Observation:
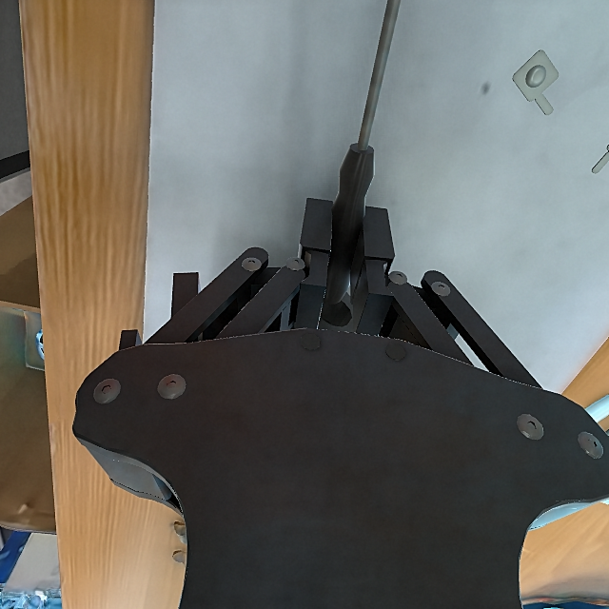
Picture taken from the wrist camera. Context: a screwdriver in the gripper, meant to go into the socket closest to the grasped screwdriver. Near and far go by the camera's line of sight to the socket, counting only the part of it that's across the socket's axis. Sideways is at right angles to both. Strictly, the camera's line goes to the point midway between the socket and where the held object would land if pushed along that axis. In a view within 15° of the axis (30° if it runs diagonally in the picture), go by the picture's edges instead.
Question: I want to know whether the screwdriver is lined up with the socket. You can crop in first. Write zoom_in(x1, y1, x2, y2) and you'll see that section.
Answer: zoom_in(280, 170, 450, 340)
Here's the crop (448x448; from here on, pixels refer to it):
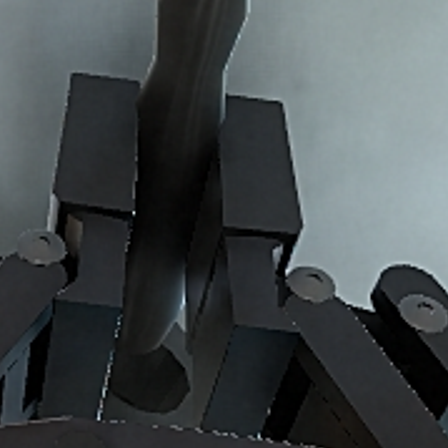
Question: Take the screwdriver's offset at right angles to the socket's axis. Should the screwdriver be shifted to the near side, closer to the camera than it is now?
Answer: Yes
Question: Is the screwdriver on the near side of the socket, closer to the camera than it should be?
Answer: No
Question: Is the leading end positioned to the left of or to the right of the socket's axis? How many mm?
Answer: 3.5 mm left
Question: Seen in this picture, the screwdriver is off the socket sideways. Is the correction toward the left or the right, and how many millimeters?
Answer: Toward the right, 3.5 mm
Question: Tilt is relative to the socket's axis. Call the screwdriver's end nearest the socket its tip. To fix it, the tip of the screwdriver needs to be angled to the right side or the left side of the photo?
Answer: It needs to be angled to the left side.
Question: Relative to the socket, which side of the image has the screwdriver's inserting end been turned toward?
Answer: Right
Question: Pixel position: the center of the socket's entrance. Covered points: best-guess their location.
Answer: (142, 371)
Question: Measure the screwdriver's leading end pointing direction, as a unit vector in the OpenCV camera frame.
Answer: [-0.11, 0.70, 0.71]
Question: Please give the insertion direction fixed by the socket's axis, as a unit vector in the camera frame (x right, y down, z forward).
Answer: [-0.36, 0.64, 0.68]
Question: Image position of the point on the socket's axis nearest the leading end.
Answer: (145, 367)
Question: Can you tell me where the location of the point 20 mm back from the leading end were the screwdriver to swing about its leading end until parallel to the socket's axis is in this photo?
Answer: (202, 220)
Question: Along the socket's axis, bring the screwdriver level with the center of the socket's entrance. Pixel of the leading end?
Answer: (128, 341)
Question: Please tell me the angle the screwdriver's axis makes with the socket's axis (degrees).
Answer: 15
